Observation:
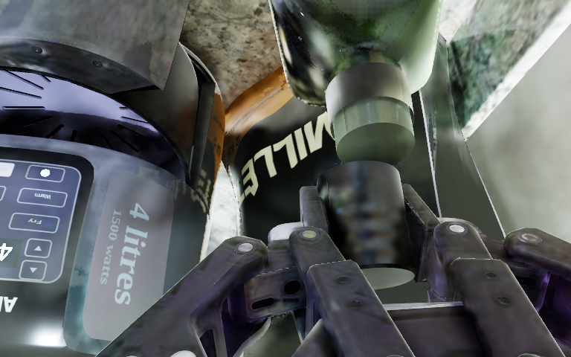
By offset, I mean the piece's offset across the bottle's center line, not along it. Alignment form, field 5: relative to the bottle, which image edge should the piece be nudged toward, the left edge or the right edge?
Right edge
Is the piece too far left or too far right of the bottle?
left
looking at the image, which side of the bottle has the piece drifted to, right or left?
left
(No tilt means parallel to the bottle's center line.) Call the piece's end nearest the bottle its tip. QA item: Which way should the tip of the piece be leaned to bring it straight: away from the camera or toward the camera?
The tip should be leaned 5° away from the camera.
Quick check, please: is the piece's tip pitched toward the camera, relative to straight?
Yes
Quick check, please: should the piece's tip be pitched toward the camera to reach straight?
No
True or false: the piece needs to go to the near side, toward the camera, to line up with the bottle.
True
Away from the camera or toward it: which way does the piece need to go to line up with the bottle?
toward
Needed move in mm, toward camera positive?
12.8 mm
